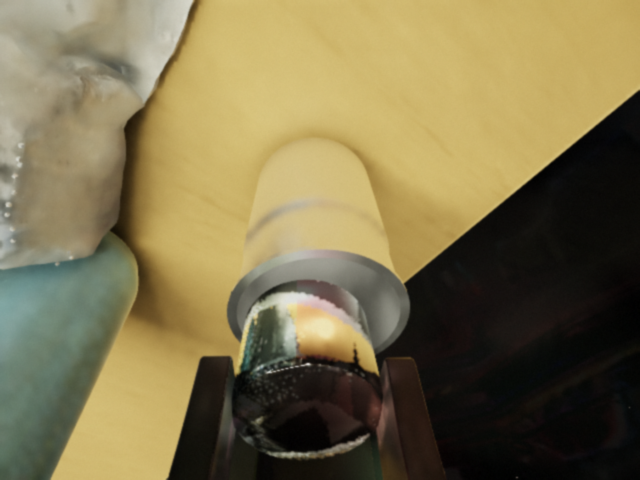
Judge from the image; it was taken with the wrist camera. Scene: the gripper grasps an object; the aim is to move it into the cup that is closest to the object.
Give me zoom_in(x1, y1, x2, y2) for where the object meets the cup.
zoom_in(80, 90, 470, 480)
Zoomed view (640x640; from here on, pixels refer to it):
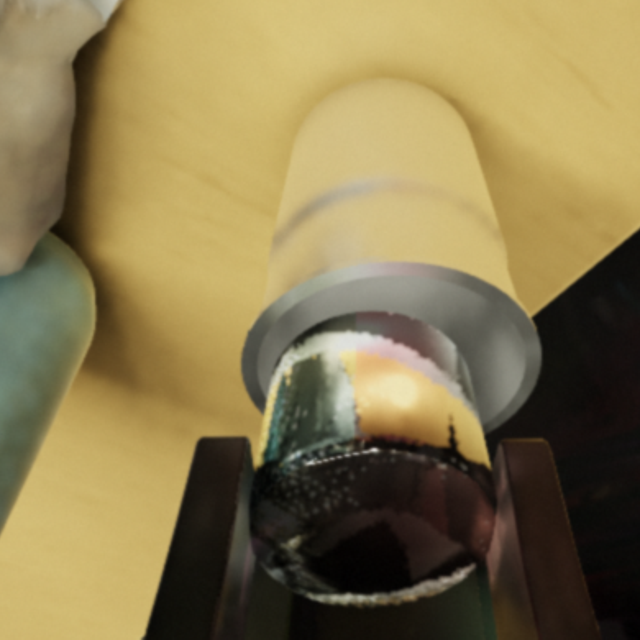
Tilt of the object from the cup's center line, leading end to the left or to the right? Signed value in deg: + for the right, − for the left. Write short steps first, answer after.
Leading end at (371, 390)
30 mm back along its center line: (373, 531)
If it were straight, that would be at (372, 552)
The difference has a component of 2.2 px to the right
At about 6.79 px/mm, that's 2.2 / 6.79 = 0.3 mm
Its tail end leans asin(0.3 / 30) = 1° that way, so its leading end points to the left
Answer: -1
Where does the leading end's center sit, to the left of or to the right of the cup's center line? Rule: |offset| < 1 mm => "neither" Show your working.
Leading end at (371, 390), cup at (392, 373)
Gap along the axis ≈ 4.3 mm
Pushed straight in, it lands at (370, 372)
Its miss has a component of 21.4 px to the left
Scale that way ≈ 5.15 px/mm
Offset = 21.4 / 5.15 = 4.2 mm
Answer: left
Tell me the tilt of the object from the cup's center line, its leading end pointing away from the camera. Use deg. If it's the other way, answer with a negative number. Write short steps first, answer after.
If it were straight, the object would be seen about 52° from end-on
It's seen about 42° from end-on
Its tail end leans 52 - 42 = 10° nearer to the camera, so its leading end points further from the camera
Answer: 10
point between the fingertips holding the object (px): (374, 471)
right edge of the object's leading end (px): (469, 386)
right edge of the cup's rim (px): (524, 369)
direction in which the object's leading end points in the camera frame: [-0.05, -0.48, 0.88]
